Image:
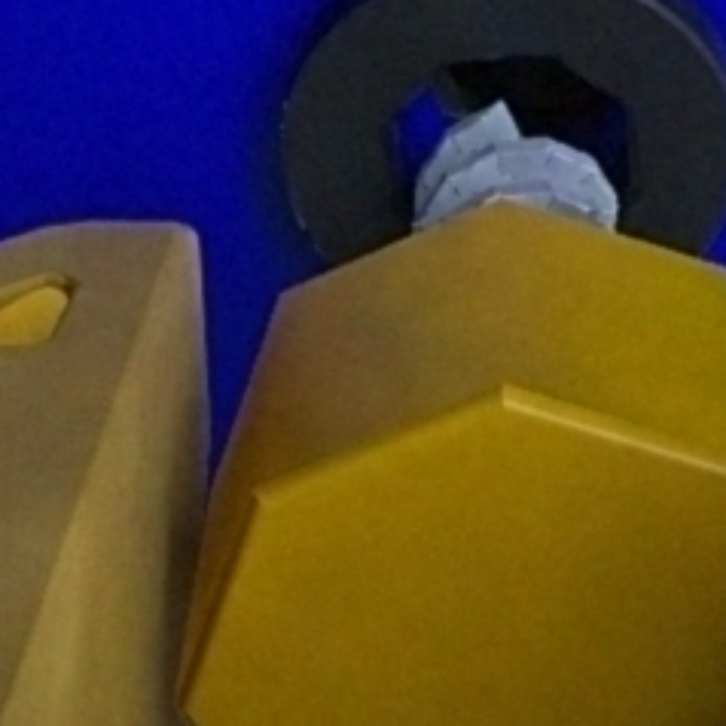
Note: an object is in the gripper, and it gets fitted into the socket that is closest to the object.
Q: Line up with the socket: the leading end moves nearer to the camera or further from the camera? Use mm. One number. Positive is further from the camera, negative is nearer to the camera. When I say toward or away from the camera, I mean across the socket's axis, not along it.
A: 0
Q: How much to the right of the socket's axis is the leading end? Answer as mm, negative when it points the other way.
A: 0
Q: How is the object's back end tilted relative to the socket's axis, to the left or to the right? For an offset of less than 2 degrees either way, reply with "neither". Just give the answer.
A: neither
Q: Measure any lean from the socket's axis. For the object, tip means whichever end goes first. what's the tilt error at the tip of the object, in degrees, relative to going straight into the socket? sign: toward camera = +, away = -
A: -11°
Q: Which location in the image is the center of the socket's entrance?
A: (512, 162)
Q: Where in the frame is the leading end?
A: (513, 189)
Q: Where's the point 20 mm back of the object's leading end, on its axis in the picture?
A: (516, 376)
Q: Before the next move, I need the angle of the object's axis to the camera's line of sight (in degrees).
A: 25
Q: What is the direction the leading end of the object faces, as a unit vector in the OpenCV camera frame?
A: [0.00, -0.46, 0.89]
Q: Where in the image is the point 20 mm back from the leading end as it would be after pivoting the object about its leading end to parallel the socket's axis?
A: (510, 447)
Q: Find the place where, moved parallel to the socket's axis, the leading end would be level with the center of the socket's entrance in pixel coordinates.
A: (514, 166)
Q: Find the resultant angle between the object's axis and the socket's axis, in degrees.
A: 11
